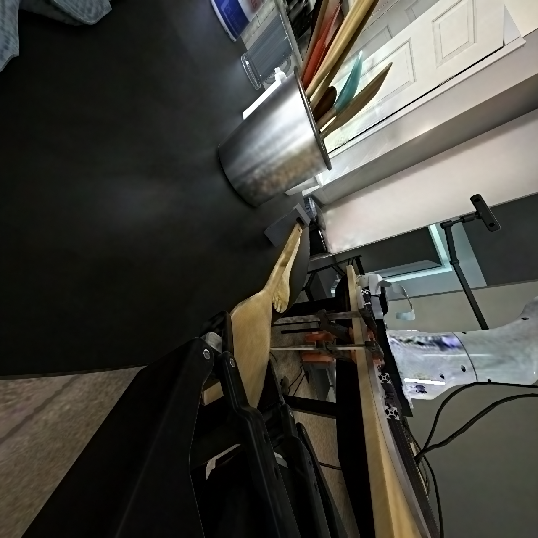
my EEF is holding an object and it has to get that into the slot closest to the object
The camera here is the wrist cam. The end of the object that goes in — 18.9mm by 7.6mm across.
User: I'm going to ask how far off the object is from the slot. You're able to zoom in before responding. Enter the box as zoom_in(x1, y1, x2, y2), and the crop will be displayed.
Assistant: zoom_in(260, 190, 360, 290)
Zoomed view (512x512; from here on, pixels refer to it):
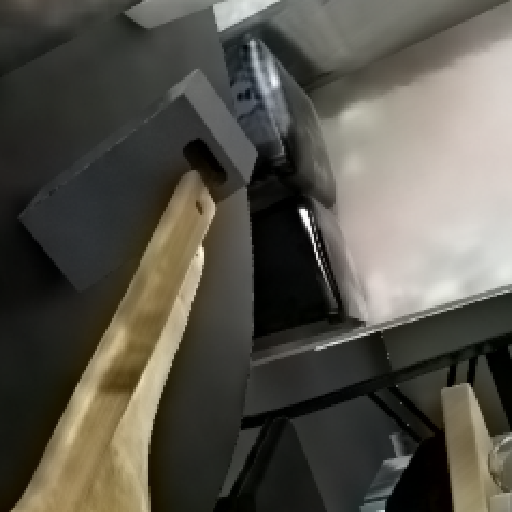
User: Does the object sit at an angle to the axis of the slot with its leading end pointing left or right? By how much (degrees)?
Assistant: right, 0.4°
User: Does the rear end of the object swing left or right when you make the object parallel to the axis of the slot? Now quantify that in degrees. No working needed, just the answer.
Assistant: right, 0.4°
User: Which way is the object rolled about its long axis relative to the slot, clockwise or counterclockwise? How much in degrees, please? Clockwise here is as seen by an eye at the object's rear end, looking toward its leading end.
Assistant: clockwise, 8.7°
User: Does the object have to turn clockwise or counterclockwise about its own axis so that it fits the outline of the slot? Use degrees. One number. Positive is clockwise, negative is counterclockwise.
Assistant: -8.7
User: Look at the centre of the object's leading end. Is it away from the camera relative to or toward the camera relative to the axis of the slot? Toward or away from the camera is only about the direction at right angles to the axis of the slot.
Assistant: away
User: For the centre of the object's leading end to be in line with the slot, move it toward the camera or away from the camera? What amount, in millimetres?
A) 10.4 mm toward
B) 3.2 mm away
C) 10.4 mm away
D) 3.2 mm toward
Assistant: A
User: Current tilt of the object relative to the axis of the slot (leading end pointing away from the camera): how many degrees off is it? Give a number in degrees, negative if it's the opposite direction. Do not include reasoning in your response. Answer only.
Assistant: -0.2
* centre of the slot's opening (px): (204, 164)
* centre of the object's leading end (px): (199, 191)
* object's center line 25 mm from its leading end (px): (188, 216)
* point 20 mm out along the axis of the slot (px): (196, 183)
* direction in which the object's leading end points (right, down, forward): [0.30, -0.56, 0.77]
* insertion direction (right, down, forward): [0.30, -0.56, 0.77]
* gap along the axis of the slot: 1.1 mm
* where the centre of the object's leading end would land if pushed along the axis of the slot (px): (200, 190)
